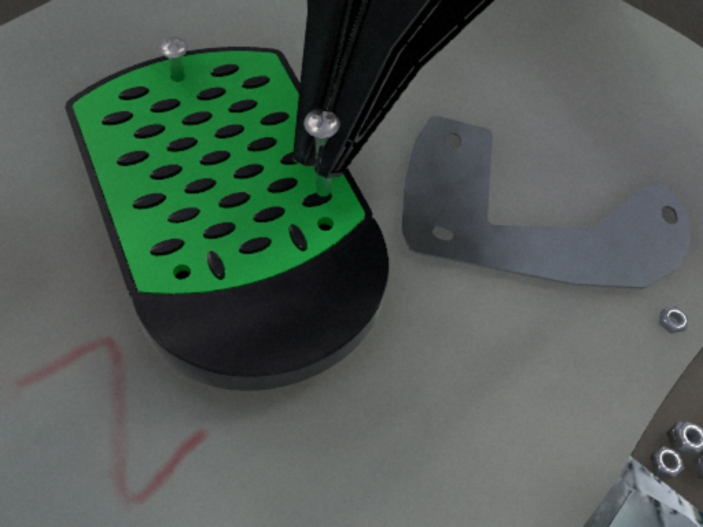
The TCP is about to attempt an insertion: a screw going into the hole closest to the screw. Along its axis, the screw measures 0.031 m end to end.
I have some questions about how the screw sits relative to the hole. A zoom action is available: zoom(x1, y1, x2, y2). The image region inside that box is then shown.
zoom(230, 70, 420, 260)
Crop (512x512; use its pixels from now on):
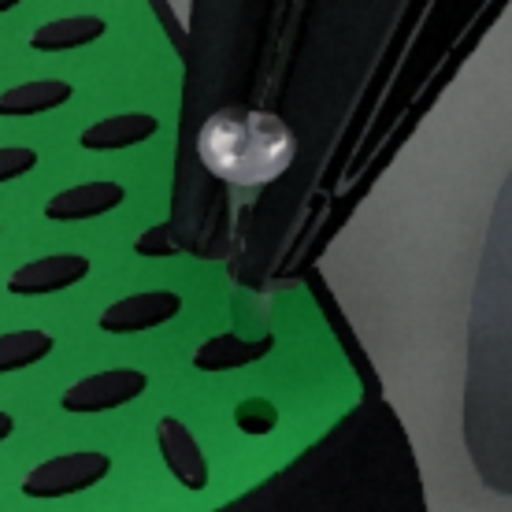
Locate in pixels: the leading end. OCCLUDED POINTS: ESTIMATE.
(251, 325)
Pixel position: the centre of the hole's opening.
(256, 415)
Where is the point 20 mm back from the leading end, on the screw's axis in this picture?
(248, 208)
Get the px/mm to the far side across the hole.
8.6
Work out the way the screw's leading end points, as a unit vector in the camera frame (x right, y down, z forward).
[-0.03, 0.41, 0.91]
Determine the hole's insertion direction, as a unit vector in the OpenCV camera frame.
[-0.09, 0.51, 0.86]
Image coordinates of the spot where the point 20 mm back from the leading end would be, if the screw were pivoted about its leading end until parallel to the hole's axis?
(264, 188)
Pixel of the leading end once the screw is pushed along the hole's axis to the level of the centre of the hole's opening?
(248, 352)
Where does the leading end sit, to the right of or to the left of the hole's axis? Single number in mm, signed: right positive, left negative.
-1.4
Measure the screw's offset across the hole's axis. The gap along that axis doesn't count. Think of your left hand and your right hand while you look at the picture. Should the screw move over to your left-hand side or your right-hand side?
It should move over to the right-hand side.
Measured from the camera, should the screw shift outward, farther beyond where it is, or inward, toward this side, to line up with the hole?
Inward
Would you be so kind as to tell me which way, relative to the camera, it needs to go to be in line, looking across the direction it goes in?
Toward the camera
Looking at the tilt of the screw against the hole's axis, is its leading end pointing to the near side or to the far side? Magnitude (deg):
far side, 7°
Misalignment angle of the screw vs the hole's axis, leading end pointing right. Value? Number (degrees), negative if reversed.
3
